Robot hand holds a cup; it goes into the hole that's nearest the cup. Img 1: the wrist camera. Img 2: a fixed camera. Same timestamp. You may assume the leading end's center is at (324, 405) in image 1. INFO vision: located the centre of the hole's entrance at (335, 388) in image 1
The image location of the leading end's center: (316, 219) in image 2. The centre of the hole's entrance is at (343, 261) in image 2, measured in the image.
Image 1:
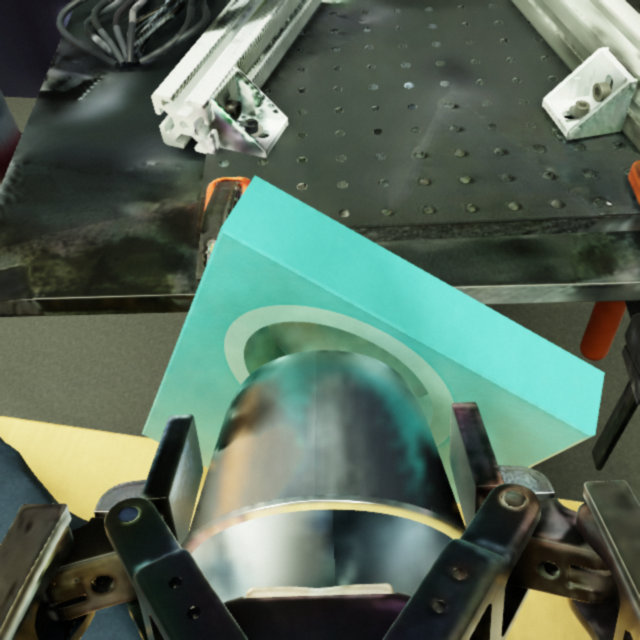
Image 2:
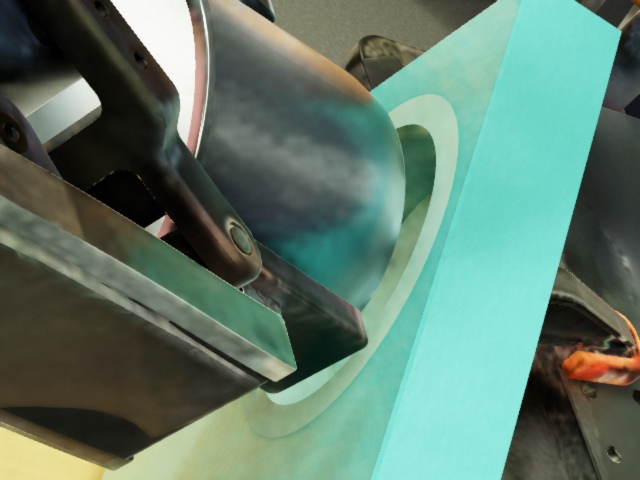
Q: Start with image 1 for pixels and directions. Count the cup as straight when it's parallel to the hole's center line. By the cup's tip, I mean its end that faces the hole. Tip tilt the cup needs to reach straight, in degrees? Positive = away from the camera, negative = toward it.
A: -10°

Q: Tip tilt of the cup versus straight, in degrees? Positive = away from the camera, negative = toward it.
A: +10°

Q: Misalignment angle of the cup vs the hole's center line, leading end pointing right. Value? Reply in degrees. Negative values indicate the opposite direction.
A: -20

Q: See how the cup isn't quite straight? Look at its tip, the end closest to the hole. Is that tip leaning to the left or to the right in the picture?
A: Left

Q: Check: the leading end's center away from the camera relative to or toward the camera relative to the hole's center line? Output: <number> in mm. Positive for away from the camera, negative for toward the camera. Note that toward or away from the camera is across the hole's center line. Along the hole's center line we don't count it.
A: -7

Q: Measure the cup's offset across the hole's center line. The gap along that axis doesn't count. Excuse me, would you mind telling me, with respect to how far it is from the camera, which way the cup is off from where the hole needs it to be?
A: Too near the camera
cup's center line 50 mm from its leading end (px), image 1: (327, 556)
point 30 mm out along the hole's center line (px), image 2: (223, 197)
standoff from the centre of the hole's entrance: 12 mm
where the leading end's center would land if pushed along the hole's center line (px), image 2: (361, 244)
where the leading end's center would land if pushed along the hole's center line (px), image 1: (336, 376)

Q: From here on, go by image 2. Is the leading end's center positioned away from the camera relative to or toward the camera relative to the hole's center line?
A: toward

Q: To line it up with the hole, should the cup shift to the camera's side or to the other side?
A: the other side
